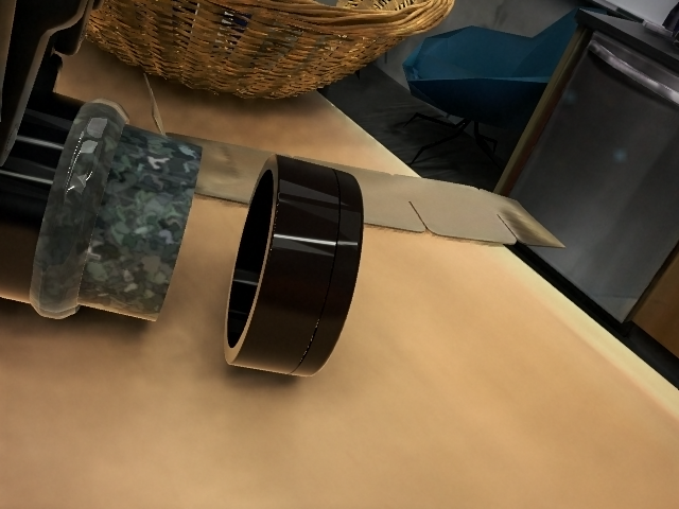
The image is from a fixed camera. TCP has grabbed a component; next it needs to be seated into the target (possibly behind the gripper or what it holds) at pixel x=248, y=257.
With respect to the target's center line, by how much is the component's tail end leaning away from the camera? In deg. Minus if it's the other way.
-1
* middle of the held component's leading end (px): (177, 233)
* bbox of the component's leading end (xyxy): [154, 146, 202, 321]
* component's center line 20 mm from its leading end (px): (88, 210)
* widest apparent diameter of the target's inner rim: 182 px
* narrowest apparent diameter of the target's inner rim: 27 px
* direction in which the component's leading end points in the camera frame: [0.93, 0.25, 0.28]
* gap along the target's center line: 16.9 mm
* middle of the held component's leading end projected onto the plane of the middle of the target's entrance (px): (249, 248)
